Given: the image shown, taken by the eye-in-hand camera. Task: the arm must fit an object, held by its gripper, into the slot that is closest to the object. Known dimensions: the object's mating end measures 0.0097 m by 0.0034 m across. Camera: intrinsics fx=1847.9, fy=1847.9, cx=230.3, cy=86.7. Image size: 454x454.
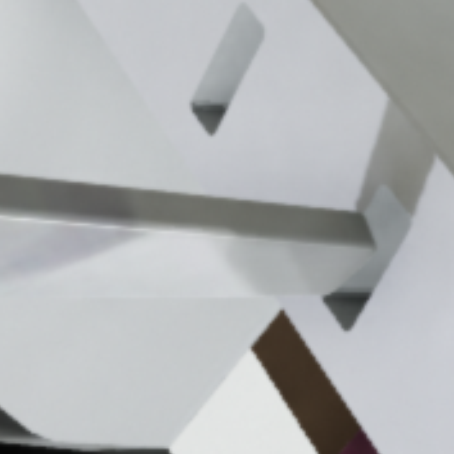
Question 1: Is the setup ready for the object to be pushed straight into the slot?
Not yet. Twist the object 16 degrees counterclockwise, as seen from its back end. Then slide it straight in.
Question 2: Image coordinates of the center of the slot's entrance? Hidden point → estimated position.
[365, 258]
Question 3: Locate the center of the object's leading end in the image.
[350, 254]
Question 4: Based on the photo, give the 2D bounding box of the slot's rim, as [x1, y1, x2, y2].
[318, 180, 414, 336]
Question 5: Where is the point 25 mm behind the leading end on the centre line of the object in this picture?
[49, 239]
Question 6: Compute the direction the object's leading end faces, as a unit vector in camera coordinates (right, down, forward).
[0.81, 0.09, 0.59]
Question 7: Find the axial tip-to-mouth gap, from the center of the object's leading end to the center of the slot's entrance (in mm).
1.6 mm
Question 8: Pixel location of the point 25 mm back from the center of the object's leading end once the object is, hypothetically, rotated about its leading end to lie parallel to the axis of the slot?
[49, 241]
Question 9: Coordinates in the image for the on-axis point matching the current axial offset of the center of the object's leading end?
[348, 258]
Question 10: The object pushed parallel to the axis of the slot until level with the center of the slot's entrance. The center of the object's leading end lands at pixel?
[367, 255]
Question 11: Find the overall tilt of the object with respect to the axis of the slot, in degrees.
0 degrees
